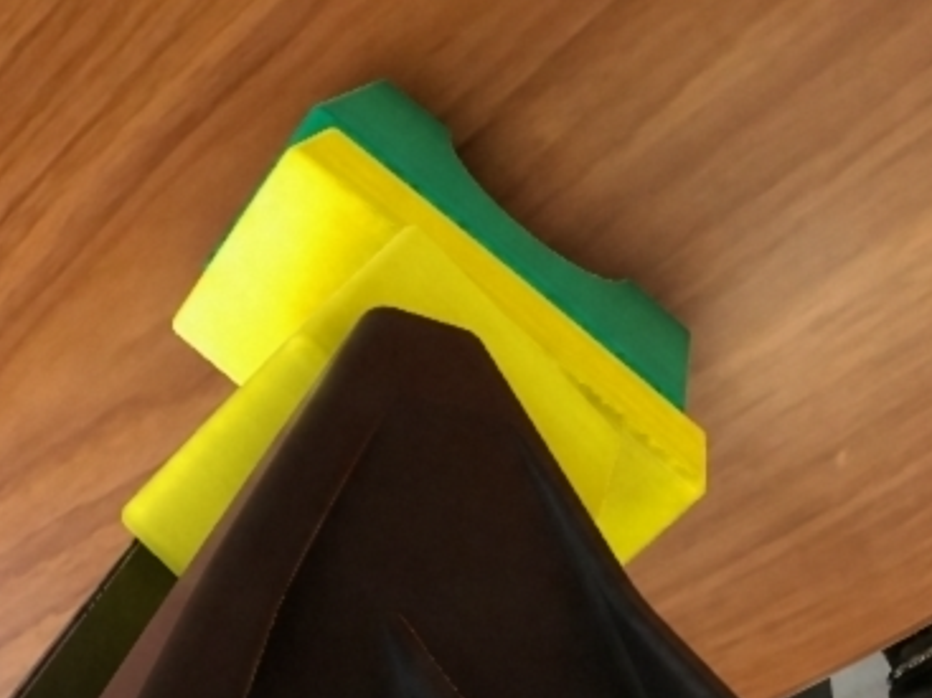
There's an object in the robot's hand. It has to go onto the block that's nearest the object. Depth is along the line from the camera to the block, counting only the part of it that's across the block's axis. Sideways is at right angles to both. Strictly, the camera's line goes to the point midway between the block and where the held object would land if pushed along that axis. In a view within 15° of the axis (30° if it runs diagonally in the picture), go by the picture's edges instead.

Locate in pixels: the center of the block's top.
(426, 408)
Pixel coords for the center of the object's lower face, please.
(429, 408)
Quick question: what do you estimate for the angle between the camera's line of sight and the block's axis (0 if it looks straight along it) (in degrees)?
28
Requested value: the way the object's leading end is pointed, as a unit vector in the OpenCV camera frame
[0.32, -0.42, 0.85]
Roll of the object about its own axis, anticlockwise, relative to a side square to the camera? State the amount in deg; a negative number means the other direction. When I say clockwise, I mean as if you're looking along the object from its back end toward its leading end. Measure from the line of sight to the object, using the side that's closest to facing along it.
-15
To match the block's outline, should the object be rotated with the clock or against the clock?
against
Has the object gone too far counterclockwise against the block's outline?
No
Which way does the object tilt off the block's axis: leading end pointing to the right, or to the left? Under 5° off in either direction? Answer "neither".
neither
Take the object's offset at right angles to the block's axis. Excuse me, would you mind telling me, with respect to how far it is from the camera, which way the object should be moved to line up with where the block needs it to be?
Farther from the camera
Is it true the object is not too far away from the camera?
Yes
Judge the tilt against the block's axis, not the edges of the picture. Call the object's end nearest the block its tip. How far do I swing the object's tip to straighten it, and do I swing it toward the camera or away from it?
5°, away from the camera
